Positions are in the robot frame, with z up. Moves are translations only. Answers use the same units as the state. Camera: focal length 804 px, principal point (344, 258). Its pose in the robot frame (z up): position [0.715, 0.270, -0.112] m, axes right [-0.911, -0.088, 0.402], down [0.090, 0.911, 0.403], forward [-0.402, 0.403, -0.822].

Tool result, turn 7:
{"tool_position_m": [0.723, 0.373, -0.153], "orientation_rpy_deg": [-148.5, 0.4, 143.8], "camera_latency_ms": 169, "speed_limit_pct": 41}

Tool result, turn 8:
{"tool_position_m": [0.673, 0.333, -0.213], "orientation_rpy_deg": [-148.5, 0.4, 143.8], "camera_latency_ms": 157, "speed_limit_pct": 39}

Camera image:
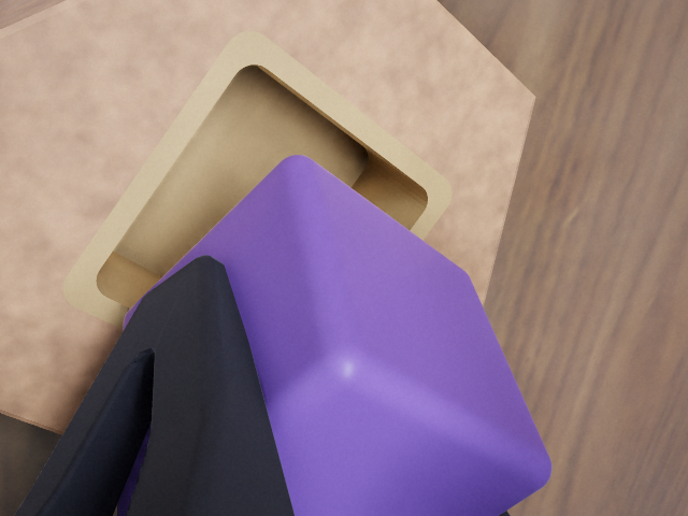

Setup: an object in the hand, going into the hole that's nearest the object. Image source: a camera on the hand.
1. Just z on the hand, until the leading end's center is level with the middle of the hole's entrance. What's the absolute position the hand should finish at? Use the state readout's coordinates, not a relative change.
[0.673, 0.333, -0.221]

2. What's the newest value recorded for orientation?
[-148.5, 0.4, 143.8]

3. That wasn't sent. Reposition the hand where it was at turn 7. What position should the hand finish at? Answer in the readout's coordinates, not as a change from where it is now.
[0.723, 0.373, -0.153]

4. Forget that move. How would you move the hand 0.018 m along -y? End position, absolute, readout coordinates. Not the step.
[0.673, 0.315, -0.213]
